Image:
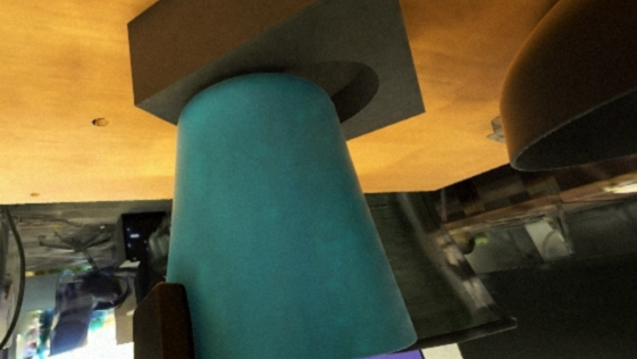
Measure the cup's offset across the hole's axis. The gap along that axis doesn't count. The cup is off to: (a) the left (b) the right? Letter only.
a
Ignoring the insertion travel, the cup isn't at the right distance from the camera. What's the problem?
It's too close to the camera.
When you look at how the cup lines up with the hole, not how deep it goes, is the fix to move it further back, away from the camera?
Yes
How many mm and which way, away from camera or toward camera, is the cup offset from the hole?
17.1 mm toward the camera.
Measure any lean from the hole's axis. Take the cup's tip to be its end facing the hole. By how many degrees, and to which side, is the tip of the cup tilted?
5° to the right
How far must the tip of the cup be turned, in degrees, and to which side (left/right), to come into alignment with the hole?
5 degrees, left
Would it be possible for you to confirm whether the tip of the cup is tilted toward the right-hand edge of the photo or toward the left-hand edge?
It is tilted toward the right-hand edge.
